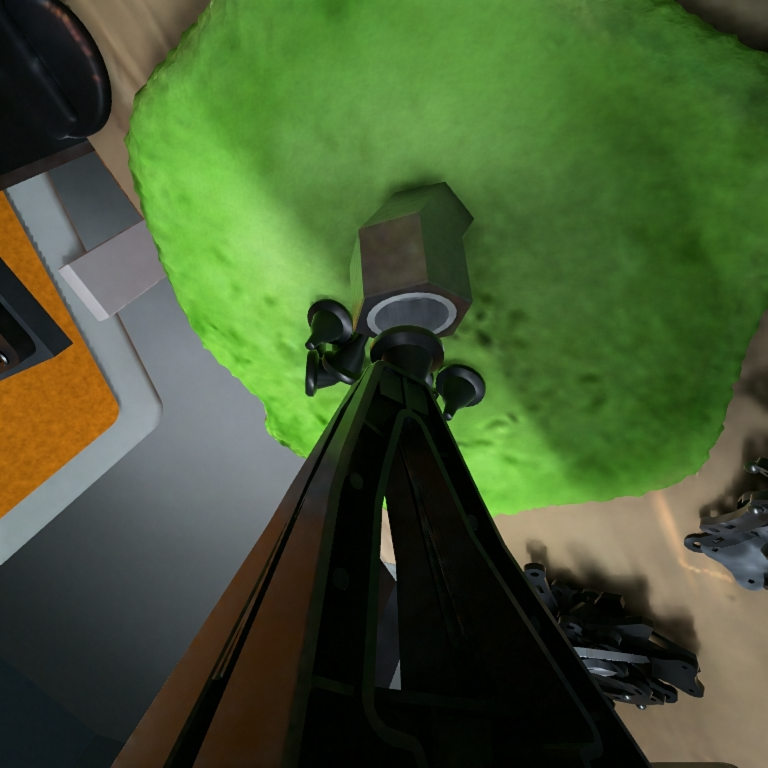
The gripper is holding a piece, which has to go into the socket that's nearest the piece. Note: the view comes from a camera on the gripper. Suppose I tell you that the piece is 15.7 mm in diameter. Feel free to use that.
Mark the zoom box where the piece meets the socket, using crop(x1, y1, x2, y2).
crop(300, 210, 470, 380)
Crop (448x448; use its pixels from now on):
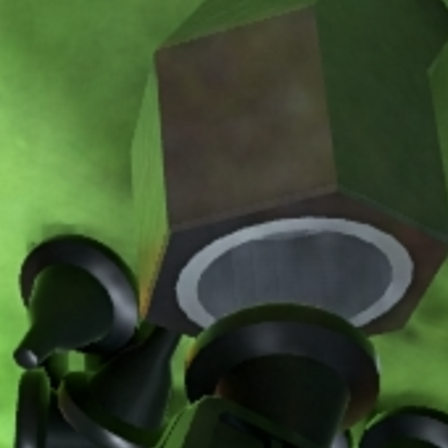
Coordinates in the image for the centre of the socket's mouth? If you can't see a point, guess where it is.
[294, 284]
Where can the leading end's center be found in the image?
[282, 360]
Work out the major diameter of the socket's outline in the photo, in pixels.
197 px
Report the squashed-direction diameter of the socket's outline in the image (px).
102 px
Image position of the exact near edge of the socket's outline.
[289, 230]
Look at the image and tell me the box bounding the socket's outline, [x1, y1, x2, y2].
[196, 229, 392, 333]
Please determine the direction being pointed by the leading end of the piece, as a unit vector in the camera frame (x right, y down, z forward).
[0.03, -0.81, 0.59]
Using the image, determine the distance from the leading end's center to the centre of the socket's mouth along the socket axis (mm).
11.1 mm
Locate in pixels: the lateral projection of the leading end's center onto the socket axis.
[306, 395]
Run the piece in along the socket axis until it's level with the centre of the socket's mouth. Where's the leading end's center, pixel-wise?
[270, 245]
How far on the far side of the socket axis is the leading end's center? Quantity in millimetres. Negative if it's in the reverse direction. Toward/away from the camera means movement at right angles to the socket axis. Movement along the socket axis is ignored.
-6.8
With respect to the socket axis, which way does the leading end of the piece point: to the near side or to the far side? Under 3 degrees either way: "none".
far side
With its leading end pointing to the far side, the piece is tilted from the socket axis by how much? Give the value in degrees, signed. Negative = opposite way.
12
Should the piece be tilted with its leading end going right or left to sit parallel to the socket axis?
left
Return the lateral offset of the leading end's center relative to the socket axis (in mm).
7.1 mm
